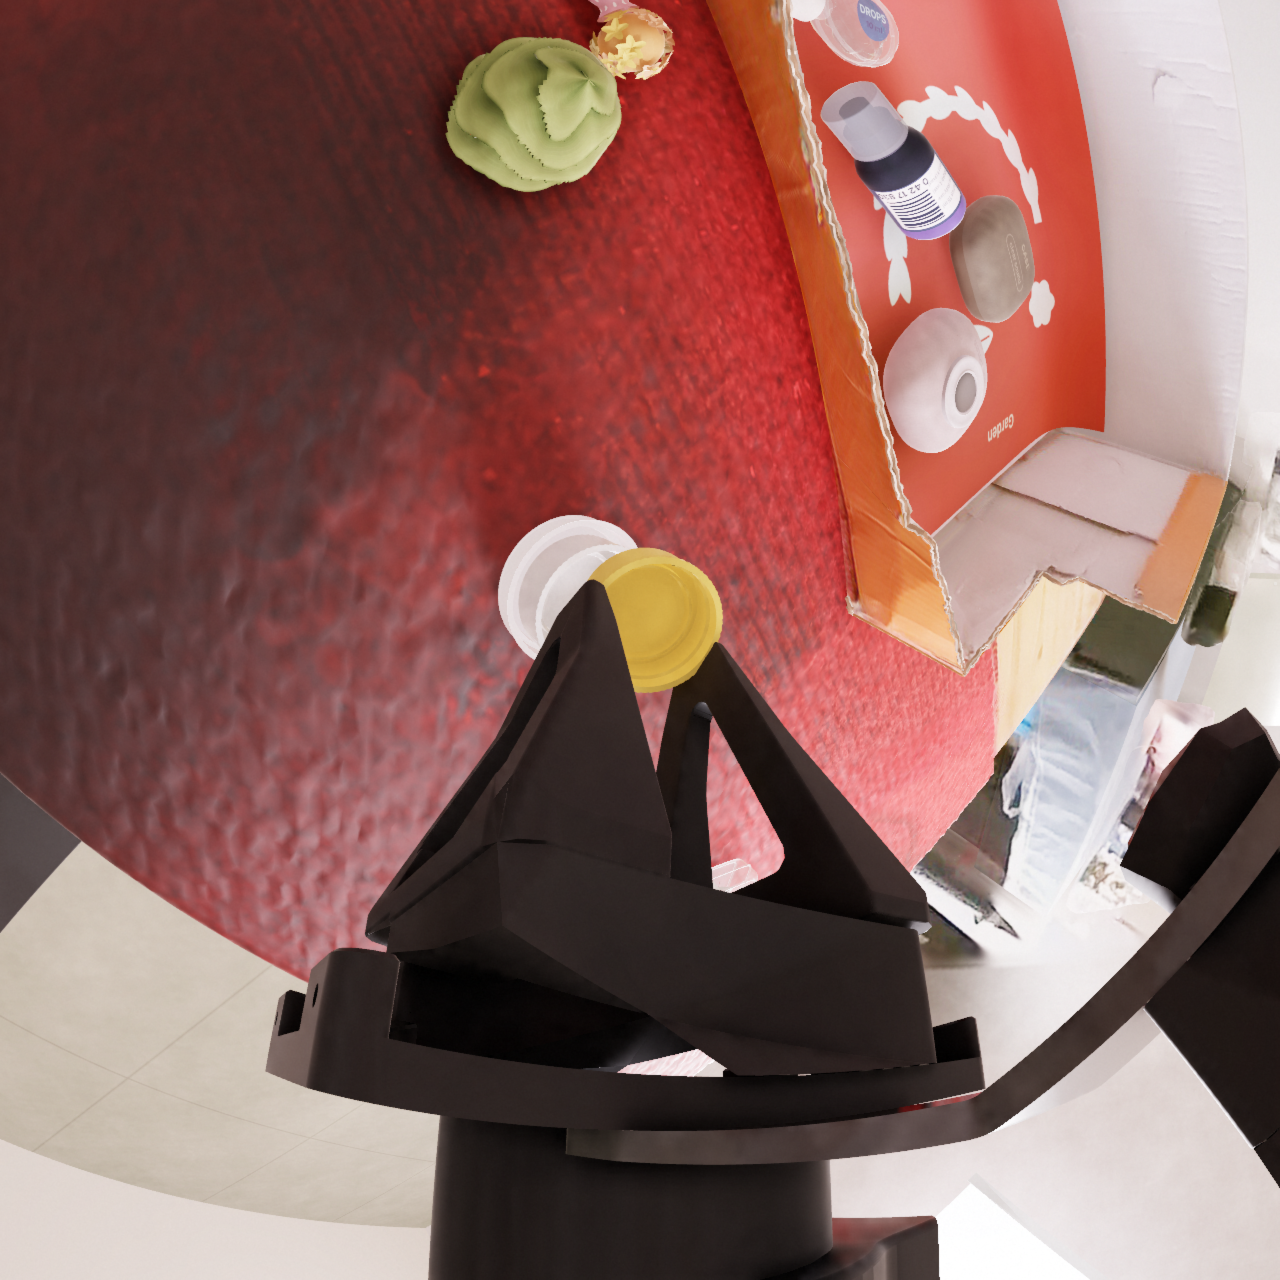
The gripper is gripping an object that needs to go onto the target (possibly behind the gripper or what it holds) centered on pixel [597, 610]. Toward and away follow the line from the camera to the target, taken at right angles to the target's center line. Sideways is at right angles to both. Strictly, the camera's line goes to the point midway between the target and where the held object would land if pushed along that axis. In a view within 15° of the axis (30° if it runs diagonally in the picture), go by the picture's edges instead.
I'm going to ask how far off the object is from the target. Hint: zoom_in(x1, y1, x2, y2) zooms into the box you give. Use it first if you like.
zoom_in(460, 390, 800, 730)
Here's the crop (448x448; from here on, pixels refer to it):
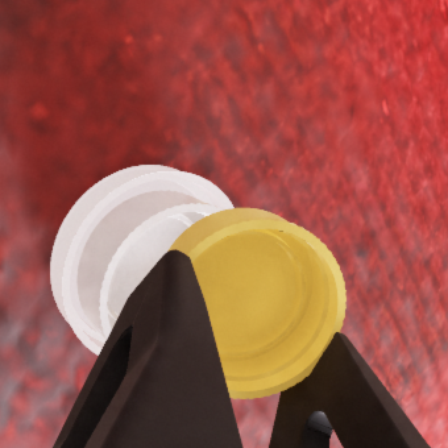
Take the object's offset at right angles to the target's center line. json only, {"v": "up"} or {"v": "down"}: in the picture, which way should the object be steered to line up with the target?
{"v": "down"}
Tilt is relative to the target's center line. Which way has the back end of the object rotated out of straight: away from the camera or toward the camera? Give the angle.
Toward the camera, 17°
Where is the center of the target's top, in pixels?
(181, 290)
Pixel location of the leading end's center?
(236, 286)
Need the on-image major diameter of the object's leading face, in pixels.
166
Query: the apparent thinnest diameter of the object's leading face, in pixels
150
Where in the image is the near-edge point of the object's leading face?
(173, 238)
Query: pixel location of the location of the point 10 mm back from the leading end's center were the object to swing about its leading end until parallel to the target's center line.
(268, 307)
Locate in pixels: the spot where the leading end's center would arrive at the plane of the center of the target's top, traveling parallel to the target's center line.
(197, 261)
